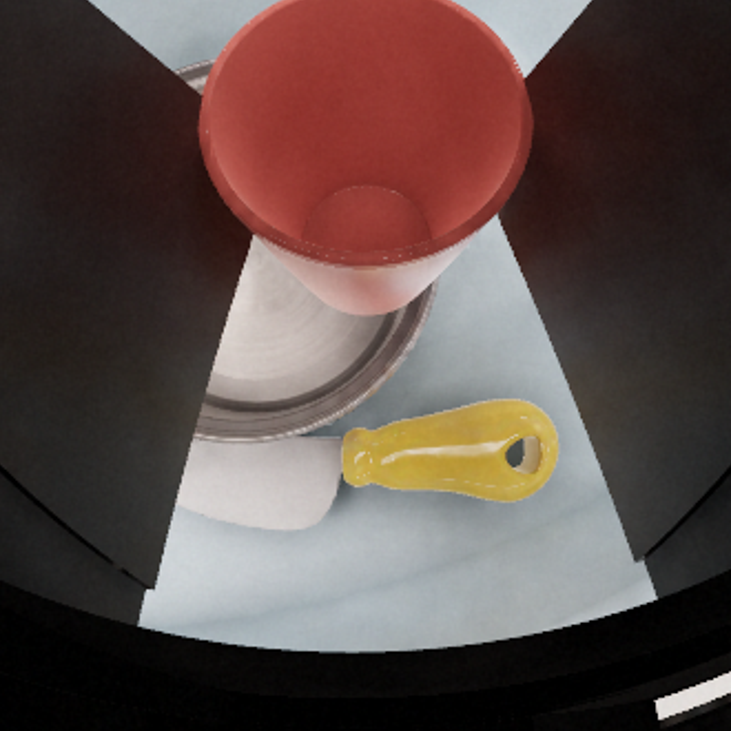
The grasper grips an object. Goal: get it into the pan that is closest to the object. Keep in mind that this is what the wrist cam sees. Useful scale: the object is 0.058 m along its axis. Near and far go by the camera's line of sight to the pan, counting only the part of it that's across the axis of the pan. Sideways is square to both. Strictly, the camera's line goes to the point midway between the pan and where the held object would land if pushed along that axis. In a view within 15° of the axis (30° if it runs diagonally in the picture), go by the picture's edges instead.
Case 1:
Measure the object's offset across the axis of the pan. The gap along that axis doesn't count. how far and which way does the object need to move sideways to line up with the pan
28 mm left
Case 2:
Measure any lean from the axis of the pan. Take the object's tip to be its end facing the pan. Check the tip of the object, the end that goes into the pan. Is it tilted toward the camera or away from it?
Toward the camera
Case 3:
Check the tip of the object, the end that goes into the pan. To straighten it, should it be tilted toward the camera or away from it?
Away from it
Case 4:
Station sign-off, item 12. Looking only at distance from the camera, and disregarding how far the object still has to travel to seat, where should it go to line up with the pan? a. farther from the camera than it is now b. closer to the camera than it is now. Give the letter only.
a
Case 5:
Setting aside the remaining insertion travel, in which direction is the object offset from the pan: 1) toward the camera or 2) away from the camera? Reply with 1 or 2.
1
